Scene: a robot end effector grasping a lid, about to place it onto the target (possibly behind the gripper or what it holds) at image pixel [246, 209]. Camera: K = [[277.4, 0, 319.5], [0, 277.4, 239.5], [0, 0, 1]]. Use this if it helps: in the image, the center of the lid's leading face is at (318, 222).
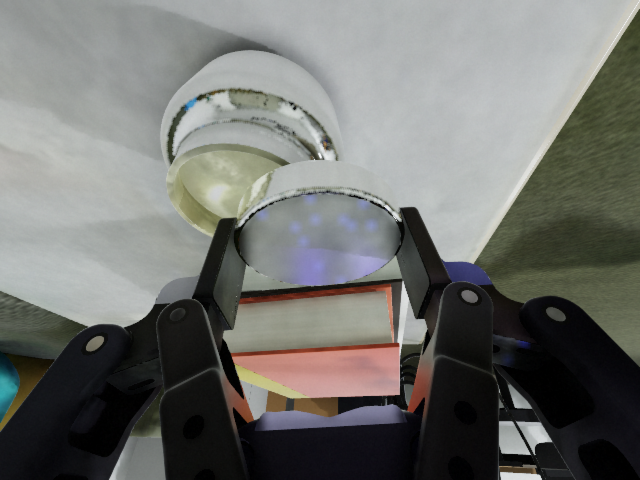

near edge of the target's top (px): (245, 146)
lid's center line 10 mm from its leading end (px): (319, 243)
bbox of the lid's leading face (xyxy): [238, 159, 398, 262]
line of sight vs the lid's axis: 51°
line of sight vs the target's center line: 51°
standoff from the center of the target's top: 4.5 mm
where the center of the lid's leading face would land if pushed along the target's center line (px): (319, 214)
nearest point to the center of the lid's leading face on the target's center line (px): (244, 217)
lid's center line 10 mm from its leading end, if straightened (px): (317, 243)
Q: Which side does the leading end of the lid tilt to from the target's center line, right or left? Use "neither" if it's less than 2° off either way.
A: left
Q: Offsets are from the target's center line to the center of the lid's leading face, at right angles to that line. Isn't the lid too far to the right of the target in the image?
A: Yes
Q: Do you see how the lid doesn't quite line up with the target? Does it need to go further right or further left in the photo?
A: It needs to go further left.
